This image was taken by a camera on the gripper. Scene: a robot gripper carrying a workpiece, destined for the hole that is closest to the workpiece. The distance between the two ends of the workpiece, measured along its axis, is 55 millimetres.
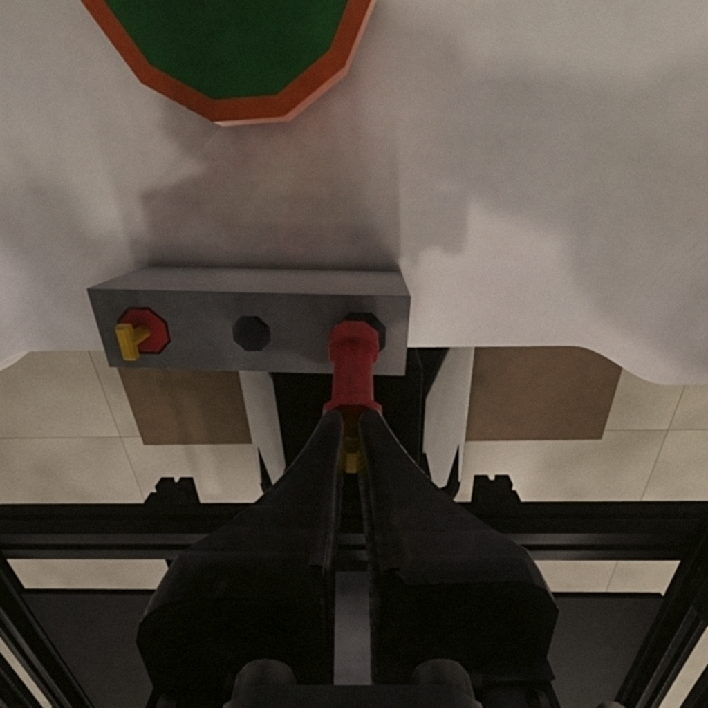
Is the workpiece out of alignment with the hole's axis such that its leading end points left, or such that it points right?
Left
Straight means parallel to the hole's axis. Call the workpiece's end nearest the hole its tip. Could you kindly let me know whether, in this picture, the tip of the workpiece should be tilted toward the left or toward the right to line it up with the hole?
The tip should be tilted toward the right.
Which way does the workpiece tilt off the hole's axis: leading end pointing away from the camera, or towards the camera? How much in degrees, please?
Towards, 21 deg
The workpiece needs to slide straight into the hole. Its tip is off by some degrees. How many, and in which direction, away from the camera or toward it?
21 degrees, toward the camera.
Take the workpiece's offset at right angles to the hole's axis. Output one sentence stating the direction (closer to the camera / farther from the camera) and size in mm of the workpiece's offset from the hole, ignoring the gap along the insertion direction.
The workpiece is 2 mm closer to the camera.
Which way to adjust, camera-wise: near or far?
Far.
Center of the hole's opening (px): (360, 336)
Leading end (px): (353, 337)
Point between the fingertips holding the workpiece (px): (351, 434)
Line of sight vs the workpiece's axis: 44 deg
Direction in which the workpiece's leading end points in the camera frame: [0.01, -0.72, 0.69]
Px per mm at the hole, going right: 2.4
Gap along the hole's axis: 6 mm
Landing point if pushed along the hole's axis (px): (354, 331)
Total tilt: 22 deg
